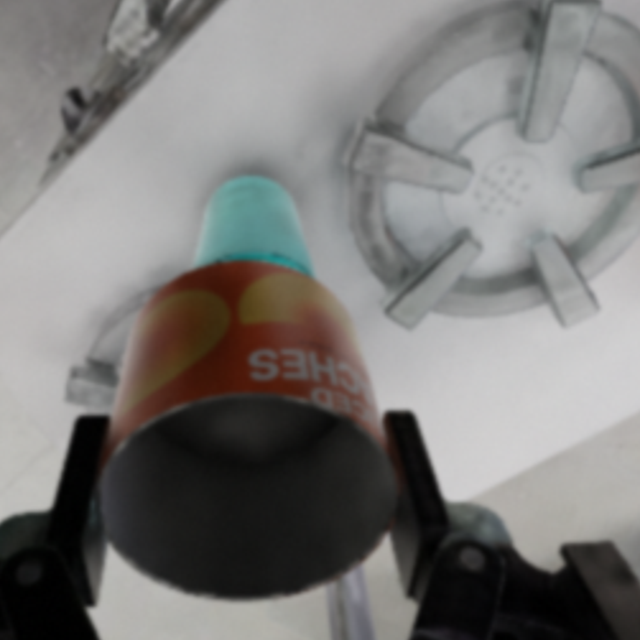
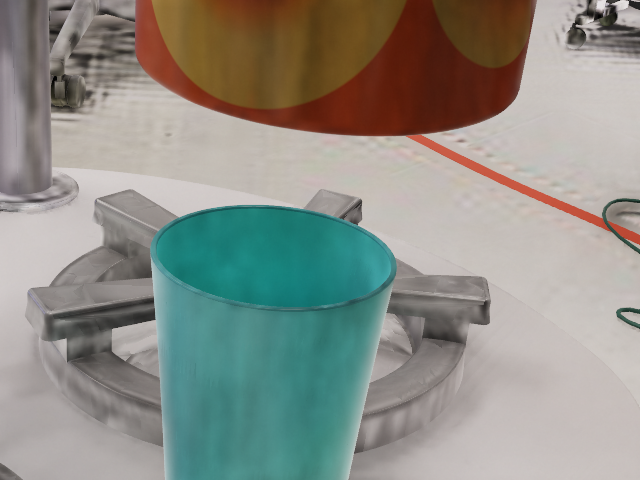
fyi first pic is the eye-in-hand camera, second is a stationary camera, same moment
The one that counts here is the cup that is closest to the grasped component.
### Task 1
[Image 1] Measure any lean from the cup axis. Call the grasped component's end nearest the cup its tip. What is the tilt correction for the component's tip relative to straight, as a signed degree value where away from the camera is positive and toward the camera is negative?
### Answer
-4°

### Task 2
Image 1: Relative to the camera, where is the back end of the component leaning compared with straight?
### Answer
Toward the camera

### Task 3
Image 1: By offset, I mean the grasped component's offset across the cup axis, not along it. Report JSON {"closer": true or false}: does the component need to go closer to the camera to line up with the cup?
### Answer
{"closer": false}

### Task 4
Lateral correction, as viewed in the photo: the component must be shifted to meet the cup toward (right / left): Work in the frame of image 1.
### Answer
Right

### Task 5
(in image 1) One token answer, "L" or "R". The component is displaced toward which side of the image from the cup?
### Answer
L
